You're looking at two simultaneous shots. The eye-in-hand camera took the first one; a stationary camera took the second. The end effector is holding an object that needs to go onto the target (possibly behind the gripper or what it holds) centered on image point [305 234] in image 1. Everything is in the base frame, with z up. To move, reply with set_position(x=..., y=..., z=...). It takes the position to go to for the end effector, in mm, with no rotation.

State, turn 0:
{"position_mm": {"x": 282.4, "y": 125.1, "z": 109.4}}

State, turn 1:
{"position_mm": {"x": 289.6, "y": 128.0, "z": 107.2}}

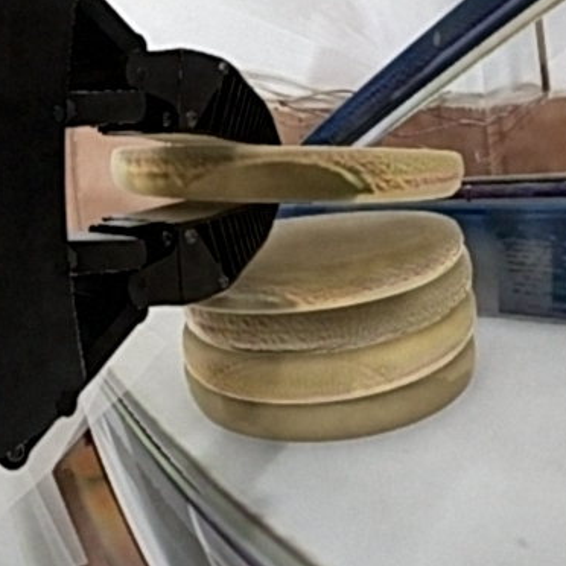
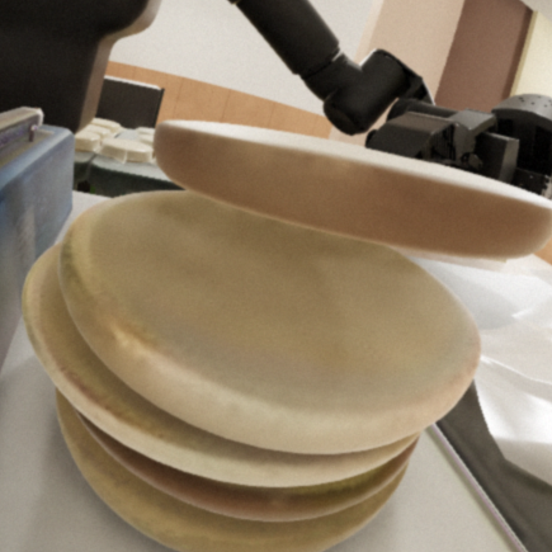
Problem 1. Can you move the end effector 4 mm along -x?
set_position(x=285.6, y=128.0, z=107.2)
